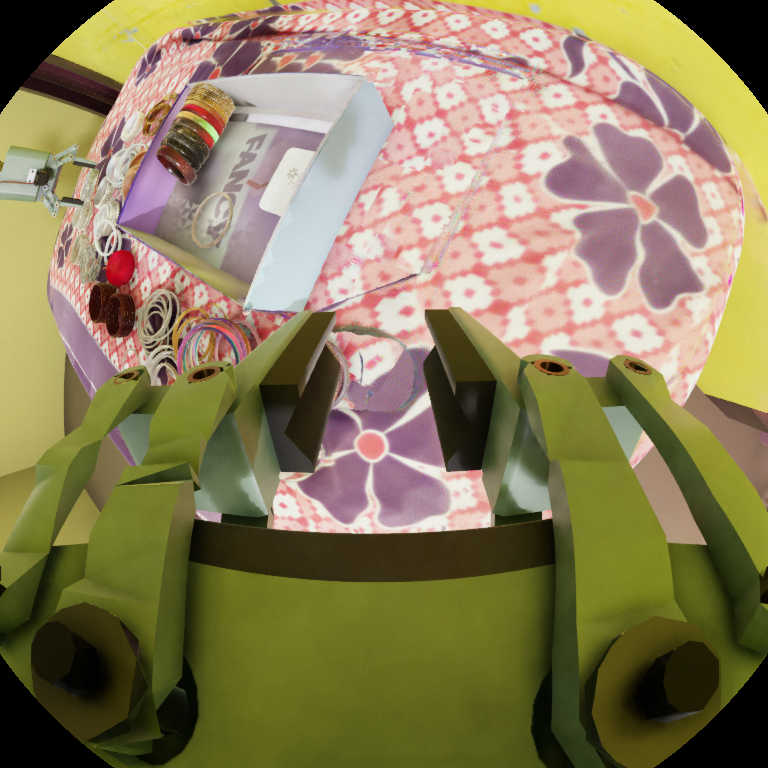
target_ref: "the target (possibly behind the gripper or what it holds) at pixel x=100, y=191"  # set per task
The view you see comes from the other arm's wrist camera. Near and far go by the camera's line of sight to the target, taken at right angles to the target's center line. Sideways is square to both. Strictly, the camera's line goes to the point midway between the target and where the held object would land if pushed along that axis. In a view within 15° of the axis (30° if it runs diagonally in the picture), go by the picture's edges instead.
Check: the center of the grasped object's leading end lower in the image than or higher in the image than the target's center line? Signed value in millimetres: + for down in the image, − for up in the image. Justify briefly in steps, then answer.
Leading end at x=93, y=185, target at x=100, y=191
Gap along the axis ≈ 14.2 mm
Pushed straight on, it lands at x=99, y=187
Its miss has a component of 3.7 px up in the image
Scale that way ≈ 0.52 px/mm
Offset = 3.7 / 0.52 = 7.1 mm
So: -7.1
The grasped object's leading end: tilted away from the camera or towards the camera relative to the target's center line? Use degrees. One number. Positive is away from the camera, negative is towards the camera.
-12
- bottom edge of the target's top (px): x=95, y=207
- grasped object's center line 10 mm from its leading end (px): x=89, y=184
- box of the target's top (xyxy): [93, 175, 108, 207]
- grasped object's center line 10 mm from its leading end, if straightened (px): x=89, y=184
